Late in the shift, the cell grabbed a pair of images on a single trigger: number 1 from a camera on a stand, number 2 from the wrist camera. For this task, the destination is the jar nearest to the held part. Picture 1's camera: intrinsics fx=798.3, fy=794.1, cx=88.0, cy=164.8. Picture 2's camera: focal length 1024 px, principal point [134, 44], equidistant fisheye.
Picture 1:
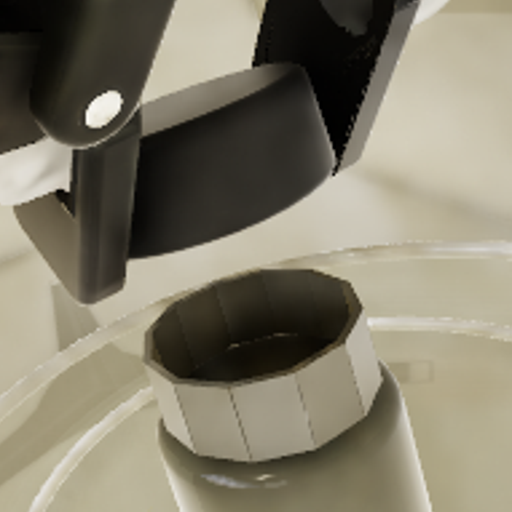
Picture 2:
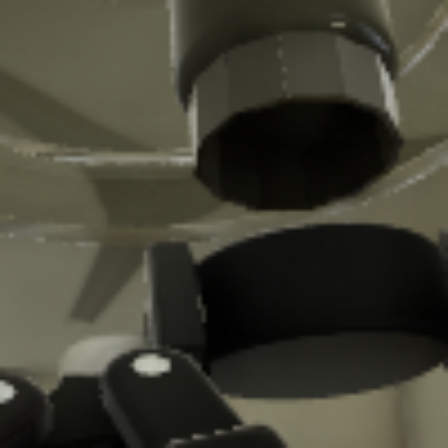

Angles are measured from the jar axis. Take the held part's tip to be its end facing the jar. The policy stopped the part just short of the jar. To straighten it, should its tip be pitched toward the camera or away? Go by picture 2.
Its tip should be pitched away from the camera.
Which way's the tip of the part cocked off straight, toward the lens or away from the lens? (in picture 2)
Toward
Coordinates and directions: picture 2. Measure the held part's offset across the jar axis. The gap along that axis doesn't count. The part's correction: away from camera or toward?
Toward the camera.
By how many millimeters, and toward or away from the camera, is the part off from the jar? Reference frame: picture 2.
1.5 mm away from the camera.
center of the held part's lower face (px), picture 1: [205, 206]
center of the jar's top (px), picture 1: [247, 321]
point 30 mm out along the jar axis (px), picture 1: [197, 156]
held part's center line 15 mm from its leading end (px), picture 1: [174, 119]
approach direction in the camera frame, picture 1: [0.31, 0.92, 0.26]
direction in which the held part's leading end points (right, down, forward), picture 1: [0.36, 0.92, 0.15]
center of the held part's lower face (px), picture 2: [314, 270]
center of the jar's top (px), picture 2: [299, 158]
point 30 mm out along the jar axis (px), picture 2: [319, 314]
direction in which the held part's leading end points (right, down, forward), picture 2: [-0.02, -0.83, 0.55]
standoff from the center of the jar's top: 21.3 mm
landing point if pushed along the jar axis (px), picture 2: [300, 162]
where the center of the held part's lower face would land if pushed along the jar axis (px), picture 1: [240, 320]
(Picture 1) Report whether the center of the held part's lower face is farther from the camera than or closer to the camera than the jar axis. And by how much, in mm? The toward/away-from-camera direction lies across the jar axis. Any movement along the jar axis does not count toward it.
farther, 1.1 mm
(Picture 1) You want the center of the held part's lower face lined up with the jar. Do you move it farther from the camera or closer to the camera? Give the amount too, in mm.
closer, 1.1 mm
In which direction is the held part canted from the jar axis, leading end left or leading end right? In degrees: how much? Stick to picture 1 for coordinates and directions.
right, 3°
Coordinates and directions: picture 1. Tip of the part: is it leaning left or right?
Right.
